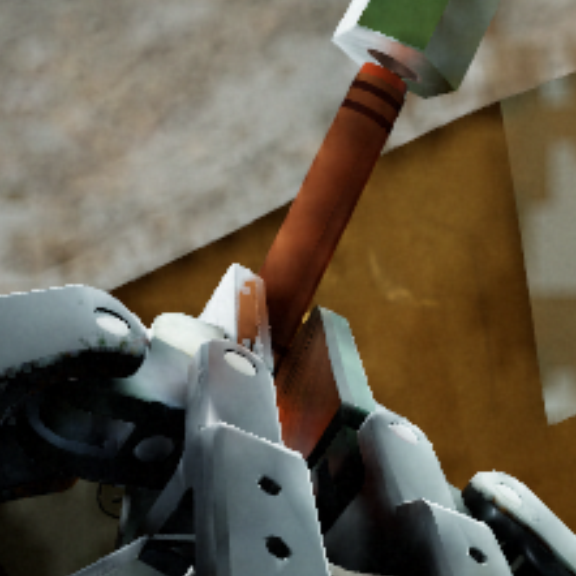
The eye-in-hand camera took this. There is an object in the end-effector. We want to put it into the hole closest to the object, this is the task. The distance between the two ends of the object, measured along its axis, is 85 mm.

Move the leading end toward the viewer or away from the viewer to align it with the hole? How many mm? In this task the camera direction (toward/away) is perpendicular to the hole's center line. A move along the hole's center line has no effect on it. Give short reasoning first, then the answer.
Leading end at (387, 74), hole at (393, 64)
Gap along the axis ≈ 2.1 mm
Pushed straight in, it lands at (391, 66)
Its miss has a component of 2.4 px away from the viewer
Scale that way ≈ 1.51 px/mm
Offset = 2.4 / 1.51 = 1.6 mm
Answer: Toward, 1.6 mm

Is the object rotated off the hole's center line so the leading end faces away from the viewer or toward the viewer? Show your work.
If it were straight, the object would be seen about 72° from end-on
It's seen about 68° from end-on
Its back end leans 72 - 68 = 4° toward the viewer, so its leading end points away from the viewer
Answer: Away

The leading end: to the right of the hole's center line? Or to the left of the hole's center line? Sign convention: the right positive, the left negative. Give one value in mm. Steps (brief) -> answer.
Leading end at (387, 74), hole at (393, 64)
Gap along the axis ≈ 2.1 mm
Pushed straight in, it lands at (391, 66)
Its miss has a component of 0.8 px to the left
Scale that way ≈ 4.6 px/mm
Offset = 0.8 / 4.6 = 0.2 mm
Answer: -0.2

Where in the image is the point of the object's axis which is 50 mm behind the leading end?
(286, 284)

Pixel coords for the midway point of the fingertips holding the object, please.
(264, 331)

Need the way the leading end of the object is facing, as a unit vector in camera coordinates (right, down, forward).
[0.42, -0.88, 0.22]

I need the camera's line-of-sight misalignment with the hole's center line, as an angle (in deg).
71 degrees

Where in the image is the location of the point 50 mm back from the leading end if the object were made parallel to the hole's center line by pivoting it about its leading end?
(281, 282)

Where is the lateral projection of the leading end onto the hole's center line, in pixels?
(389, 73)
